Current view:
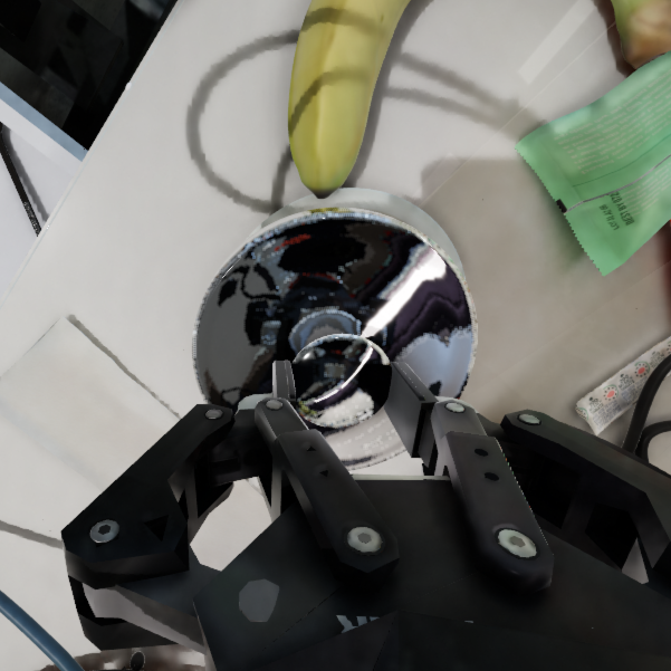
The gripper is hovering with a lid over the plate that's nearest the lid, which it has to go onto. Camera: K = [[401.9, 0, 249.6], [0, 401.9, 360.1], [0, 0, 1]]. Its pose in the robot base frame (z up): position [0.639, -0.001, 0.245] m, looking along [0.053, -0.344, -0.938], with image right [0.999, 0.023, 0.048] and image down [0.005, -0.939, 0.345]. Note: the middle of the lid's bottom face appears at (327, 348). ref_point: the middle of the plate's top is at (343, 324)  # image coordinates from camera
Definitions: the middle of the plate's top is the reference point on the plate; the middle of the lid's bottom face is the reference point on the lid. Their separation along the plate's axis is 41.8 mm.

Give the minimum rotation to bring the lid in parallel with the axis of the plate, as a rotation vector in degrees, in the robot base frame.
[-4, 5, 0]
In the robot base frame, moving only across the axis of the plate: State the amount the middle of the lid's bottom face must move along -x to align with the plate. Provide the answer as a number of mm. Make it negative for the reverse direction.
-19.1
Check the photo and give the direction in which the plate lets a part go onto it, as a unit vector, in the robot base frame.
[0.00, 0.00, -1.00]
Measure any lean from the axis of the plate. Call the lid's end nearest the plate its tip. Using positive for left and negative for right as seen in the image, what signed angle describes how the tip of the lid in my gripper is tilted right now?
-5.3°
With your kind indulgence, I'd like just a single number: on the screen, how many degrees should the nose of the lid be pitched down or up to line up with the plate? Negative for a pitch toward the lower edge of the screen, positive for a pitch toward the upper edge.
-3.6°
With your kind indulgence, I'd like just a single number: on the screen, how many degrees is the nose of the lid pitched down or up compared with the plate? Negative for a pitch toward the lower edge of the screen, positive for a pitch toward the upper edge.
+3.6°
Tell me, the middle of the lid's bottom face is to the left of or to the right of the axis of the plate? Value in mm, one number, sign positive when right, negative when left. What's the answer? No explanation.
-19.2
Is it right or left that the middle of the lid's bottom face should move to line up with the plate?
right
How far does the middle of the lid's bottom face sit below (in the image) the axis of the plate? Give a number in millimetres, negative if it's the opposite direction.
0.6
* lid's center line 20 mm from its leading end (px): (332, 365)
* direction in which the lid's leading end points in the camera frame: [0.04, -0.40, 0.91]
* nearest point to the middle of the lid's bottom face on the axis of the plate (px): (365, 346)
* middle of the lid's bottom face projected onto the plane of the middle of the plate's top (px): (311, 326)
